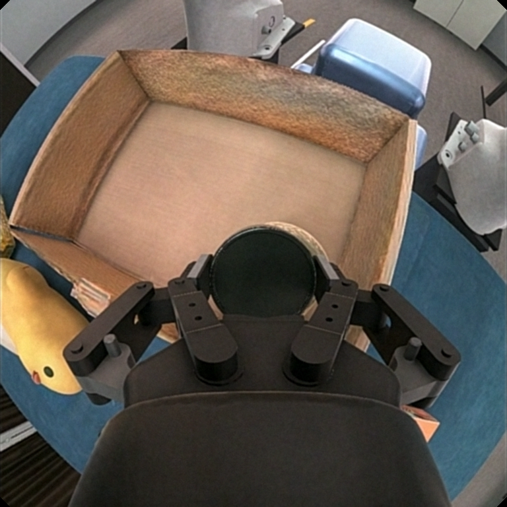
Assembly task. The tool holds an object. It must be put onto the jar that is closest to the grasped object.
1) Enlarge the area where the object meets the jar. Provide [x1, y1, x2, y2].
[140, 160, 370, 390]
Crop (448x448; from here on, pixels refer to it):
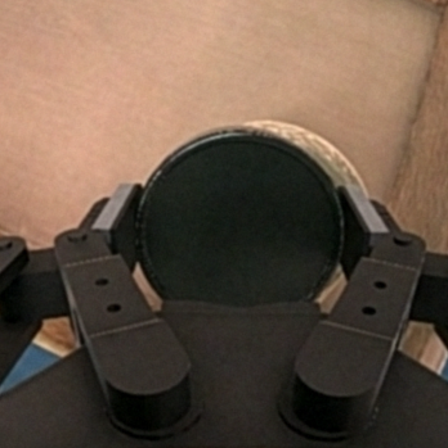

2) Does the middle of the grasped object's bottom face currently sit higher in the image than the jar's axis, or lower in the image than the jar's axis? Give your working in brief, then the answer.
Leading end at [238, 222], jar at [280, 218]
Gap along the axis ≈ 13.0 mm
Pushed straight on, it lands at [238, 224]
Its miss has a component of 5.8 px down in the image
Scale that way ≈ 2.74 px/mm
Offset = 5.8 / 2.74 = 2.1 mm
So: lower

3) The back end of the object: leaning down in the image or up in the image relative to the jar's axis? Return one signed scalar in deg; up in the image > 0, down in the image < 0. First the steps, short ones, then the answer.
Leading end at [238, 222]
10 mm back along its center line: [239, 232]
If it were straight, that would be at [239, 221]
The difference has a component of 10.5 px down in the image
At about 3.17 px/mm, that's 10.5 / 3.17 = 3.3 mm
Its back end leans asin(3.3 / 10) = 19° that way, so its leading end points up in the image
So: -19
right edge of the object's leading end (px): [334, 221]
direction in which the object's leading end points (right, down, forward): [0.02, -0.21, 0.98]
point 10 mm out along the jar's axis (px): [283, 216]
